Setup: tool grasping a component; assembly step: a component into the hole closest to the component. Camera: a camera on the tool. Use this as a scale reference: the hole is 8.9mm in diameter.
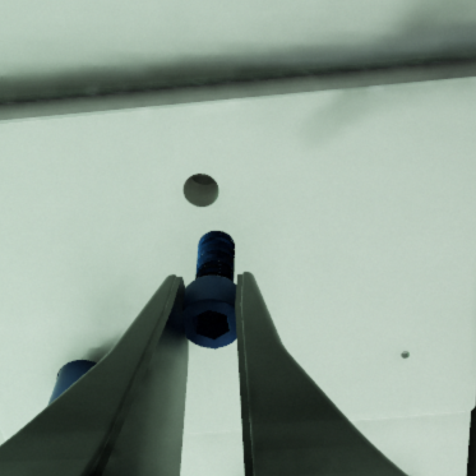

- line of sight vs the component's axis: 33°

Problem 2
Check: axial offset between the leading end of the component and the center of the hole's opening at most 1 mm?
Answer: no
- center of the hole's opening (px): [201, 190]
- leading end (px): [216, 244]
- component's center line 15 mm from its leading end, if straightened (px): [212, 278]
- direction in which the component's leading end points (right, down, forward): [-0.03, -0.61, 0.79]

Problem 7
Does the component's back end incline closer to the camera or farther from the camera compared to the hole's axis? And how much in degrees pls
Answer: 5° farther

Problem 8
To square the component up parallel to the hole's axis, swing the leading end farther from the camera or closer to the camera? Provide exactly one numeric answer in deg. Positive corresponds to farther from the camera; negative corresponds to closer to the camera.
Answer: 5
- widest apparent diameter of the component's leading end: 37 px
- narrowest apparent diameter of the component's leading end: 30 px
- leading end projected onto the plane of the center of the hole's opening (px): [222, 193]
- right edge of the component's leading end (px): [234, 247]
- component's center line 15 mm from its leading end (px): [213, 283]
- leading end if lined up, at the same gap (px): [192, 240]
